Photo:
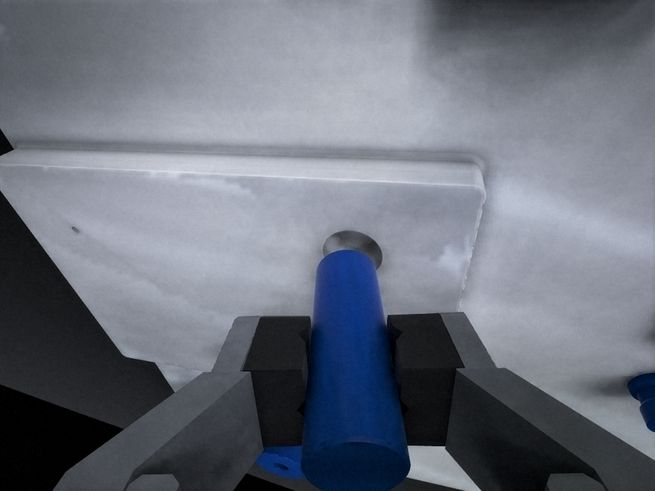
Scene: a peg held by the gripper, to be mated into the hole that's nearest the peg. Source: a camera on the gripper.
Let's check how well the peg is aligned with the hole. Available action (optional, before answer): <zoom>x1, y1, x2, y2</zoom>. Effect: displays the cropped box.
<zoom>120, 161, 450, 491</zoom>
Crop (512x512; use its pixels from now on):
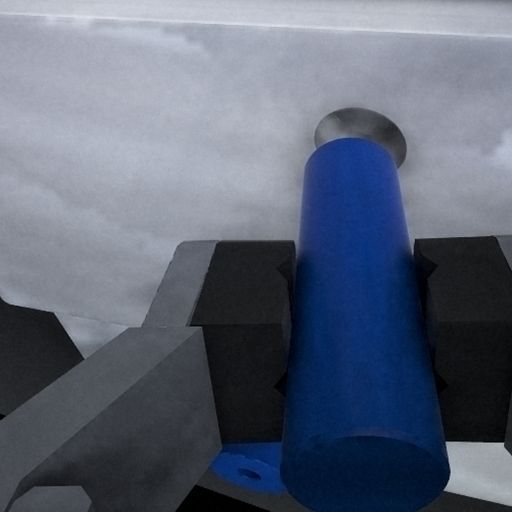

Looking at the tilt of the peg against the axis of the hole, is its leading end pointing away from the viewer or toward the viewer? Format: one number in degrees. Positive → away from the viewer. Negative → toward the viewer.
+10.7

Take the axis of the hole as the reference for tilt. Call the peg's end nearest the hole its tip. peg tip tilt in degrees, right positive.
-10.5

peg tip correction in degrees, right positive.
10.5
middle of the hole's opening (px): (359, 146)
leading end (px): (350, 175)
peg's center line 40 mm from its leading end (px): (360, 392)
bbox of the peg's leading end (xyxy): [303, 136, 397, 212]
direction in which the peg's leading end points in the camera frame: [0.02, -0.51, 0.86]
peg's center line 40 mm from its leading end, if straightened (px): (285, 411)
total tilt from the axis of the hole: 14.9°
